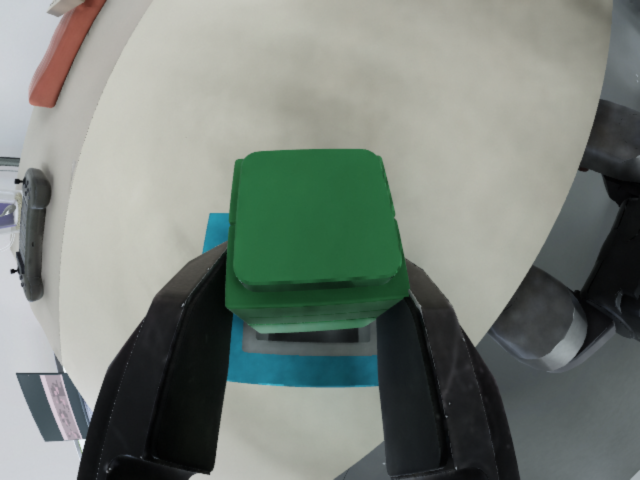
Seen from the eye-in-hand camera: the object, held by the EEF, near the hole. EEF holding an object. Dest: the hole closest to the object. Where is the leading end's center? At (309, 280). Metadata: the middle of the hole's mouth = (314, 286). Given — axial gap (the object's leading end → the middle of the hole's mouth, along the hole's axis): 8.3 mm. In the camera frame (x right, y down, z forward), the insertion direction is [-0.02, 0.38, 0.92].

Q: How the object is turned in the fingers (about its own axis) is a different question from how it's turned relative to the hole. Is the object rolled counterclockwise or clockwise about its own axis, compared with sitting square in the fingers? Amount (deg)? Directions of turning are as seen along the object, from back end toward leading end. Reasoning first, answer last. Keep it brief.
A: Across its leading end, its midline runs from (257, 282) to (359, 277)
Square in the fingers, that would run from (258, 277) to (360, 281)
So it's rolled about 6° counterclockwise
Final answer: counterclockwise, 6°
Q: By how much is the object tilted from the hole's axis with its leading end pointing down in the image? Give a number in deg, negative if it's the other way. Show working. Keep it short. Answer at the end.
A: Leading end at (309, 280)
30 mm back along its center line: (312, 238)
If it were straight, that would be at (306, 244)
The difference has a component of 5.2 px up in the image
At about 4.45 px/mm, that's 5.2 / 4.45 = 1.2 mm
Its back end leans asin(1.2 / 30) = 2° that way, so its leading end points down in the image
Final answer: 2
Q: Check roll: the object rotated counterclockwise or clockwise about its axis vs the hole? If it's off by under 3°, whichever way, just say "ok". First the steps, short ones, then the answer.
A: Across its leading end, its midline runs from (257, 282) to (359, 277)
Matched to the hole, that would run from (258, 278) to (360, 281)
So it's rolled about 5° counterclockwise
Final answer: counterclockwise
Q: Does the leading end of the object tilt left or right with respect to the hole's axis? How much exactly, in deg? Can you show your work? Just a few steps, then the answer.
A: Leading end at (309, 280)
30 mm back along its center line: (312, 238)
If it were straight, that would be at (306, 244)
The difference has a component of 5.7 px right
At about 4.8 px/mm, that's 5.7 / 4.8 = 1.2 mm
Its back end leans asin(1.2 / 30) = 2° that way, so its leading end points left
Final answer: left, 2°
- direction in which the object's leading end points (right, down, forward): [-0.06, 0.42, 0.91]
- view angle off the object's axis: 17°
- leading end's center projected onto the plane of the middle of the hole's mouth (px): (309, 286)
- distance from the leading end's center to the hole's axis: 1.5 mm
